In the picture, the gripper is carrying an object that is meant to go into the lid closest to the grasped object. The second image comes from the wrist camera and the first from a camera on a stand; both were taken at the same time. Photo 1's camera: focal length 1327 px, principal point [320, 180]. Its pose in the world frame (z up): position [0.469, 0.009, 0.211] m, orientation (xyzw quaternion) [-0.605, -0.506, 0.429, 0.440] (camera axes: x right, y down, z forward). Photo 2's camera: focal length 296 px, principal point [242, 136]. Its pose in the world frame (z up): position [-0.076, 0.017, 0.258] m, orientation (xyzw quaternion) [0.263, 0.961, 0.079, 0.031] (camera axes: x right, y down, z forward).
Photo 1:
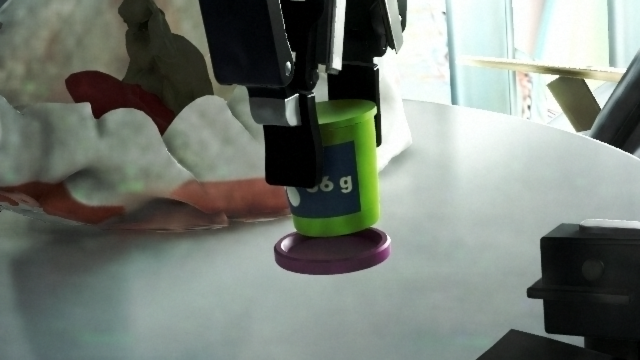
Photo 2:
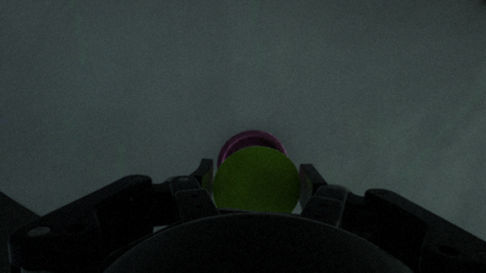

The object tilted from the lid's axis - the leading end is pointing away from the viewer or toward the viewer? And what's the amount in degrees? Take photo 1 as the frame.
toward, 0.5°
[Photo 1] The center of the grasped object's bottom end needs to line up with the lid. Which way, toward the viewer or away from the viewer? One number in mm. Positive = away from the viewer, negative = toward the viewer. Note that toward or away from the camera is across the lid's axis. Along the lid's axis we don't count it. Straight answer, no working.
+0.5
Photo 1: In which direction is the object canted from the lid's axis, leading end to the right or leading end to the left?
right
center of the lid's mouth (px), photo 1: [332, 241]
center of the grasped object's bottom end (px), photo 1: [337, 223]
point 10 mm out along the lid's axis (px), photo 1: [330, 217]
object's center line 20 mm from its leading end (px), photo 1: [330, 176]
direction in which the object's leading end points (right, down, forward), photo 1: [0.14, 0.96, 0.23]
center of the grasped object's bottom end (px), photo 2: [253, 171]
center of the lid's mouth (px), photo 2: [252, 164]
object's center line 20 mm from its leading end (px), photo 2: [253, 178]
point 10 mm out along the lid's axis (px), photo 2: [252, 168]
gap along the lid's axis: 7.7 mm
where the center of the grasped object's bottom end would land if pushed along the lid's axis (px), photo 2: [253, 168]
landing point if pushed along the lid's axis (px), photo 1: [338, 241]
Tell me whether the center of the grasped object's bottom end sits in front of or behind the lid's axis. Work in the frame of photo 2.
behind
